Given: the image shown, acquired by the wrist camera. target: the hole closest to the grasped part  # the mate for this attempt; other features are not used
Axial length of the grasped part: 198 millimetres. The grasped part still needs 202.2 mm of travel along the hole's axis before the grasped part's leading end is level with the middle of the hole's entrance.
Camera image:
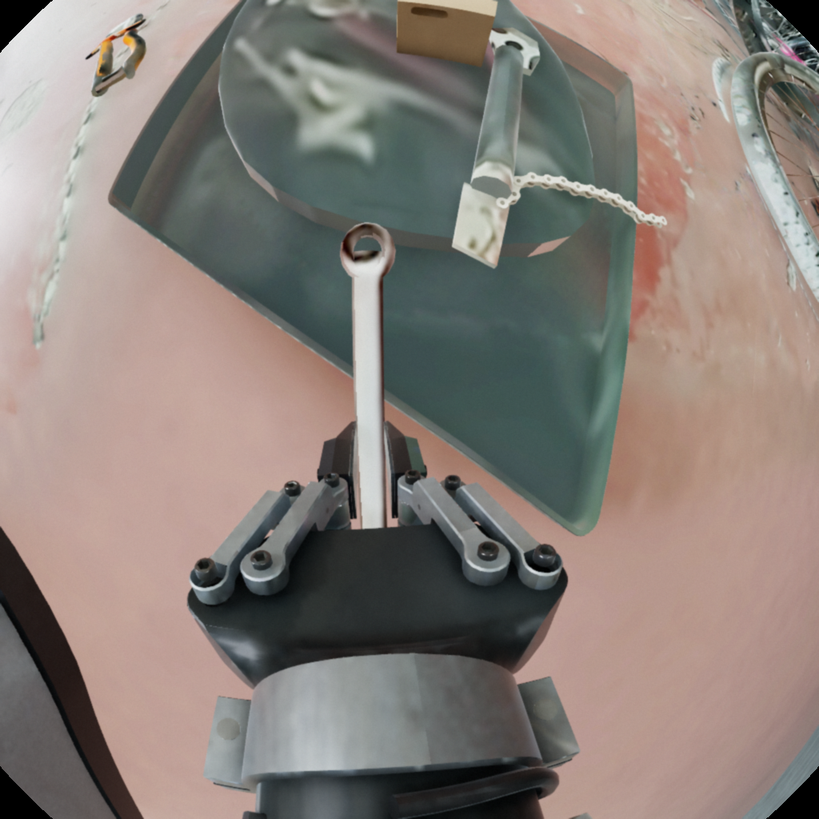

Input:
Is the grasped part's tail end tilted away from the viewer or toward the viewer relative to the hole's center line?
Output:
Away
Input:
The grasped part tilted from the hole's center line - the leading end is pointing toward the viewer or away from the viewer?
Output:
Toward
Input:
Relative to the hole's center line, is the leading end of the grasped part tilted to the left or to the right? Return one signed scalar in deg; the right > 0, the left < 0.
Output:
-14
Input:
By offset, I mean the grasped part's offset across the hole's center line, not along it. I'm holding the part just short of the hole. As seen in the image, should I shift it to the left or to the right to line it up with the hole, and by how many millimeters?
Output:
To the left, 5 mm
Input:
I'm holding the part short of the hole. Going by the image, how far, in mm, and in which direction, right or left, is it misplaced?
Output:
5 mm, right
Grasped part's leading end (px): [367, 222]
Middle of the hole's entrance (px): [429, 12]
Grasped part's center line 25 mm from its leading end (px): [366, 272]
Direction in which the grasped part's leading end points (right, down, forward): [0.00, -0.97, -0.23]
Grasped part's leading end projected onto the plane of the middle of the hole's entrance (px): [436, 14]
